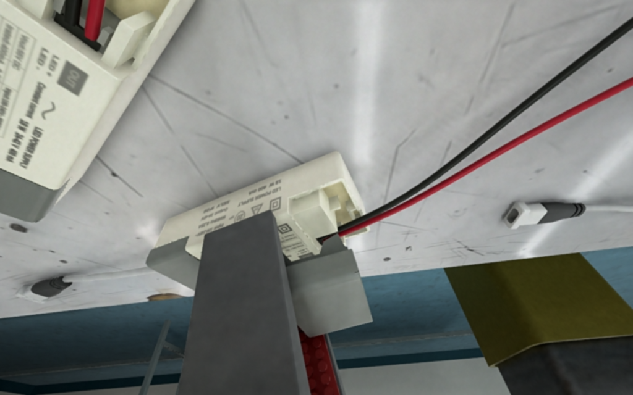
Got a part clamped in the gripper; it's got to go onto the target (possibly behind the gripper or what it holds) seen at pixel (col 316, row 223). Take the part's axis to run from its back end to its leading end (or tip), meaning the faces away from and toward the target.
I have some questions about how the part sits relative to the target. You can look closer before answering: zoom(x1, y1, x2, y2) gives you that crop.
zoom(260, 130, 440, 310)
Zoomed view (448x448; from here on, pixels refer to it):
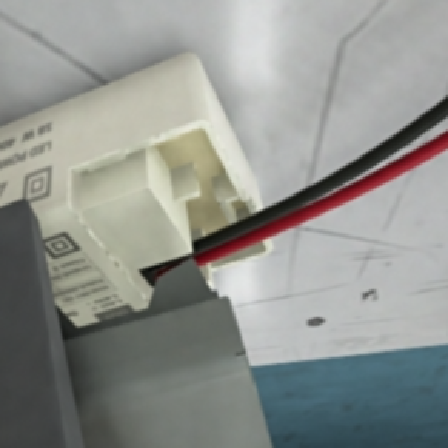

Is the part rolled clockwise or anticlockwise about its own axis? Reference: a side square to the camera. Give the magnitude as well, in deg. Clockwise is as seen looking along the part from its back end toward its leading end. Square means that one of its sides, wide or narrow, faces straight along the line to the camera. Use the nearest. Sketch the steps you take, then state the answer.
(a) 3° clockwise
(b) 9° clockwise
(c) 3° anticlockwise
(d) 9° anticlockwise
Across its leading end, its midline runs from (76, 360) to (215, 322)
Square to the camera, that would run from (73, 355) to (216, 328)
So it's rolled about 9° anticlockwise
Final answer: d

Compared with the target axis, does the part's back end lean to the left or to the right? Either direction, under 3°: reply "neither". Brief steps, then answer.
Leading end at (145, 342)
10 mm back along its center line: (156, 405)
If it were straight, that would be at (150, 407)
The difference has a component of 6.7 px to the right
At about 7.23 px/mm, that's 6.7 / 7.23 = 0.9 mm
Its back end leans asin(0.9 / 10) = 5° that way, so its leading end points to the left
Final answer: Right

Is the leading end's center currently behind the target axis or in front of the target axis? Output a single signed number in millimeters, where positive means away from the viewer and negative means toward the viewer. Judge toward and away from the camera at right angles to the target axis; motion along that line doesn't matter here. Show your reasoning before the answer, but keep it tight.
Leading end at (145, 342), target at (139, 232)
Gap along the axis ≈ 20.4 mm
Pushed straight on, it lands at (138, 235)
Its miss has a component of 2.0 px away from the viewer
Scale that way ≈ 3.64 px/mm
Offset = 2.0 / 3.64 = 0.5 mm
Final answer: 0.5

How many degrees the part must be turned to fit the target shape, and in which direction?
11° counterclockwise

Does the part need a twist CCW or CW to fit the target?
It needs an 11° twist CCW.

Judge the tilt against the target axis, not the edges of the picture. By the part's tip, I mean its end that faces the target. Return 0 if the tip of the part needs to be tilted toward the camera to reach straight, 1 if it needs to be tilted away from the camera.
0
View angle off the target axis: 51°
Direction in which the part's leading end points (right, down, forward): [-0.15, -0.68, 0.72]
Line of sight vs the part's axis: 59°
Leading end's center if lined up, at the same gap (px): (146, 340)
